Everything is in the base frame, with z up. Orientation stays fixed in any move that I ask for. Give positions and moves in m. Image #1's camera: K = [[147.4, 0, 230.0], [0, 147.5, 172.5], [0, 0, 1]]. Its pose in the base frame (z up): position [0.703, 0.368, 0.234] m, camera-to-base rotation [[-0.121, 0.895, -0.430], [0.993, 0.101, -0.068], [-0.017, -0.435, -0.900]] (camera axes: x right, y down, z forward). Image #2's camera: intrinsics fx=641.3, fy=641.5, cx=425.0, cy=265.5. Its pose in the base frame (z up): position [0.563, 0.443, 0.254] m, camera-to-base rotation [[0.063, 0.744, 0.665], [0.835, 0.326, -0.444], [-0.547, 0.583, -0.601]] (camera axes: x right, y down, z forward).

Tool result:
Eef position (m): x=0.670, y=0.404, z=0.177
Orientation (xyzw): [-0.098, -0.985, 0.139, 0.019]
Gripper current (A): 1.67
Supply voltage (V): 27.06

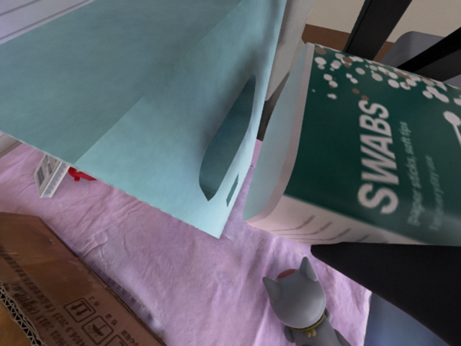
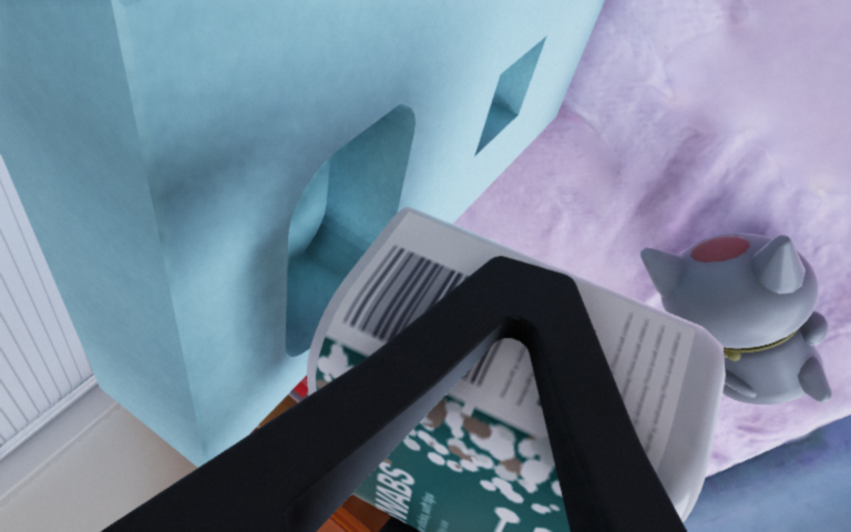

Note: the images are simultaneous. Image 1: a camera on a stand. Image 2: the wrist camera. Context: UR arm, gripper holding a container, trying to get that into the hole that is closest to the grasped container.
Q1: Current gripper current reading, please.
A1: 1.67 A
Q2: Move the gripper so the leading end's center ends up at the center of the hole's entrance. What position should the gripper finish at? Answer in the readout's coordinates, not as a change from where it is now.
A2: x=0.659, y=0.388, z=0.160
